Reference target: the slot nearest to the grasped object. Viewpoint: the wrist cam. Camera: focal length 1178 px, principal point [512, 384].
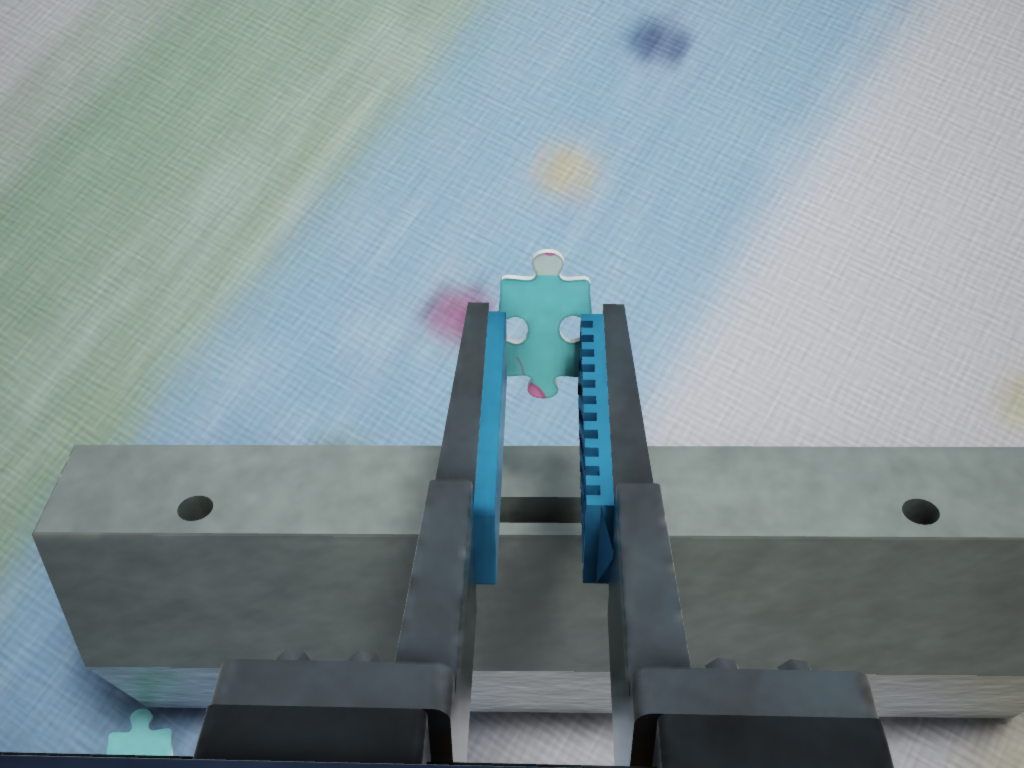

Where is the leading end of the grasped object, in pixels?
[542, 396]
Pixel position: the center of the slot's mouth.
[553, 509]
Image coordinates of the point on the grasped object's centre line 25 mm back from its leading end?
[545, 273]
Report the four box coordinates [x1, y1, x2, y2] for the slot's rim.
[497, 496, 610, 523]
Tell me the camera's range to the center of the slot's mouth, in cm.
22.9 cm
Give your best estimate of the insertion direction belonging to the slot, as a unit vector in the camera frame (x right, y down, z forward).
[0.02, 0.78, 0.63]
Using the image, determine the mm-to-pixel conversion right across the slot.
5.2
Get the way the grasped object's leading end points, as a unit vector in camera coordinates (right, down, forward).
[0.00, 0.83, 0.56]
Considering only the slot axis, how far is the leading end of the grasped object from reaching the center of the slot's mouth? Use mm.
27.8 mm
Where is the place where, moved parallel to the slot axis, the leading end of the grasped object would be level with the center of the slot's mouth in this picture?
[543, 507]
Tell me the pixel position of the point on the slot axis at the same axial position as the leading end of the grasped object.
[553, 399]
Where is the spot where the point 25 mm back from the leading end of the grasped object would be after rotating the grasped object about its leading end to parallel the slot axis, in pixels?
[541, 280]
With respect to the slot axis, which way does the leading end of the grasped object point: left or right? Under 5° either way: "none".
none
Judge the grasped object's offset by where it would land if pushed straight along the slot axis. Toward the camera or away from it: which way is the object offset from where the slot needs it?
Away
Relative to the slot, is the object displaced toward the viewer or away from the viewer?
Away from the viewer
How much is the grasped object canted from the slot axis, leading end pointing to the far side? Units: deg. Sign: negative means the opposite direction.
-4.8
